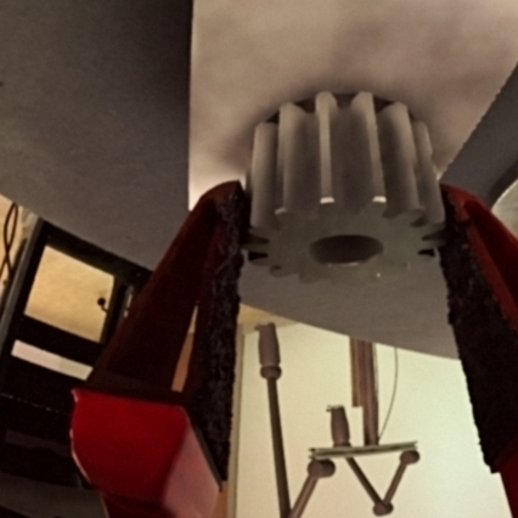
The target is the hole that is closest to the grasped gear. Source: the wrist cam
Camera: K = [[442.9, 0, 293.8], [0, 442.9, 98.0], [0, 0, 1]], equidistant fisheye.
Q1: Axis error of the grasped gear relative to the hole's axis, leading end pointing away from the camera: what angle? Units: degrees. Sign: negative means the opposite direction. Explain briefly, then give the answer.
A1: If it were straight, the grasped gear would be seen about 52° from end-on
It's seen about 53° from end-on
Its back end leans 53 - 52 = 1° farther from the camera, so its leading end points closer to the camera
Final answer: -1

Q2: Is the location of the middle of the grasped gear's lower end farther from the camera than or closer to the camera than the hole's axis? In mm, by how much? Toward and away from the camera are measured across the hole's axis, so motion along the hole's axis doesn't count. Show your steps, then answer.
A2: Leading end at [339, 153], hole at [339, 156]
Gap along the axis ≈ 2.6 mm
Pushed straight in, it lands at [339, 144]
Its miss has a component of 11.5 px closer to the camera
Scale that way ≈ 2.54 px/mm
Offset = 11.5 / 2.54 = 4.5 mm
Final answer: 4.5 mm closer

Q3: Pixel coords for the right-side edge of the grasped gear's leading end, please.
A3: [428, 146]

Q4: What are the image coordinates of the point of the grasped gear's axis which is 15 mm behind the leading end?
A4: [342, 209]

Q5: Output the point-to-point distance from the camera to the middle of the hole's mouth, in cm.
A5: 10.9 cm

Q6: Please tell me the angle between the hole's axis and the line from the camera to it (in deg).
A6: 53
